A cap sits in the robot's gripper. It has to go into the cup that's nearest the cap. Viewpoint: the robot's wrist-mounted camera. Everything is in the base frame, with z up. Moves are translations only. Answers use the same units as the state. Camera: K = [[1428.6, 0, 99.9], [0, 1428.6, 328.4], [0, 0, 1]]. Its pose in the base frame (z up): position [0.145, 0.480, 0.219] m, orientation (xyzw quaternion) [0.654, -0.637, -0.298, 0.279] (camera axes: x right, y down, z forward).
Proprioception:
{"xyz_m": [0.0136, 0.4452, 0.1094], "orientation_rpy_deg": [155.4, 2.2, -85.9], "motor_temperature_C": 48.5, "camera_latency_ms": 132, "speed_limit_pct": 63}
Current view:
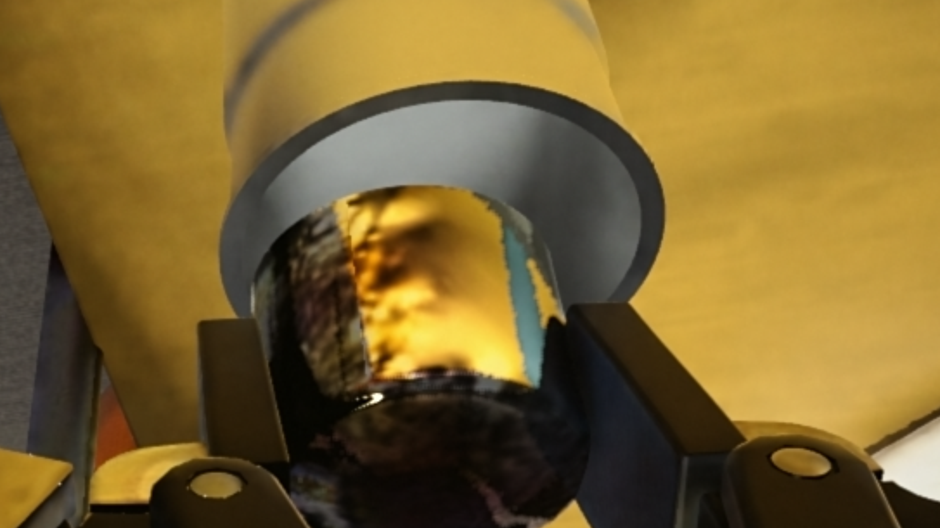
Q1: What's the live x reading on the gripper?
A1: 0.0136
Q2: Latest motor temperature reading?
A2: 48.5 C
